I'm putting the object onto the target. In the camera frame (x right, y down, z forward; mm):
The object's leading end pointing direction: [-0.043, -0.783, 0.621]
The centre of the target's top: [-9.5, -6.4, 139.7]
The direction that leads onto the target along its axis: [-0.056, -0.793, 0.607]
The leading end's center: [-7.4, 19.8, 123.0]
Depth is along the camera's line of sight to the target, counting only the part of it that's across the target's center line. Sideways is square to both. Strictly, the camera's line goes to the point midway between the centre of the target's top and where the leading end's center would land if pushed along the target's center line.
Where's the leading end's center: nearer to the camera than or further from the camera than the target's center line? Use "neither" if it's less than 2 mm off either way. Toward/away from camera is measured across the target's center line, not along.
Further
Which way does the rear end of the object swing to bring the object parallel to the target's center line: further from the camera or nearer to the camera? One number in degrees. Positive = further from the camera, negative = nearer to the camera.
1
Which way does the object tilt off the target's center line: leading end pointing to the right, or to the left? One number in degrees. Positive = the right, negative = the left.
1
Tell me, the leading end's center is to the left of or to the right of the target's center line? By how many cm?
Right, 0.05 cm
